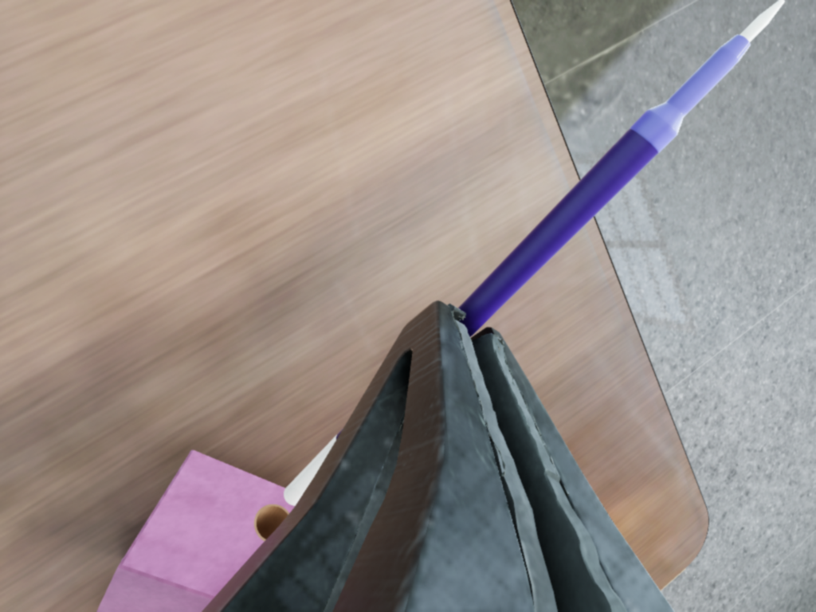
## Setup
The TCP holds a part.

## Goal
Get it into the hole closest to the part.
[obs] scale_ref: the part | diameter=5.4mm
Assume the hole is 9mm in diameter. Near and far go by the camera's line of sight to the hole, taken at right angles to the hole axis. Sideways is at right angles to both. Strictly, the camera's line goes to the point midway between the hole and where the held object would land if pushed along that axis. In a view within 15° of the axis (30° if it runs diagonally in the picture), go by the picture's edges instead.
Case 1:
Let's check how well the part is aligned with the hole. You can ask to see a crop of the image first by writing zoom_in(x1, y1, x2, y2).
zoom_in(230, 440, 360, 570)
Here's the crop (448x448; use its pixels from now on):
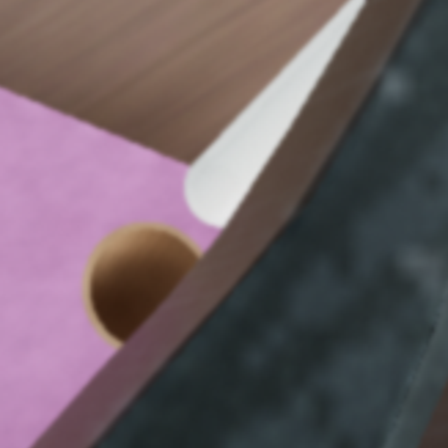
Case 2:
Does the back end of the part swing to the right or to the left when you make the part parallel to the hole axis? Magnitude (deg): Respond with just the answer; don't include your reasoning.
5 deg left
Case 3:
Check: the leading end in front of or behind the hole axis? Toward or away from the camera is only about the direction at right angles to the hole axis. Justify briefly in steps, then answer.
Leading end at (218, 190), hole at (150, 287)
Gap along the axis ≈ 8.8 mm
Pushed straight in, it lands at (172, 251)
Its miss has a component of 42.4 px away from the viewer
Scale that way ≈ 12.74 px/mm
Offset = 42.4 / 12.74 = 3.3 mm
Answer: behind
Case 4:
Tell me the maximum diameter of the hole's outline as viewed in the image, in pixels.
123
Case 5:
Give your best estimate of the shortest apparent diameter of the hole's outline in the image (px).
117
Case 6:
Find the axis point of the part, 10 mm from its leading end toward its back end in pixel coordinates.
(283, 124)
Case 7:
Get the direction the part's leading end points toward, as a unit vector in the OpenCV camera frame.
[-0.59, 0.67, 0.45]
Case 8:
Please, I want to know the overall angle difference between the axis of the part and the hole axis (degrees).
5
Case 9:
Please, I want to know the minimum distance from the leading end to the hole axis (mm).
3.3
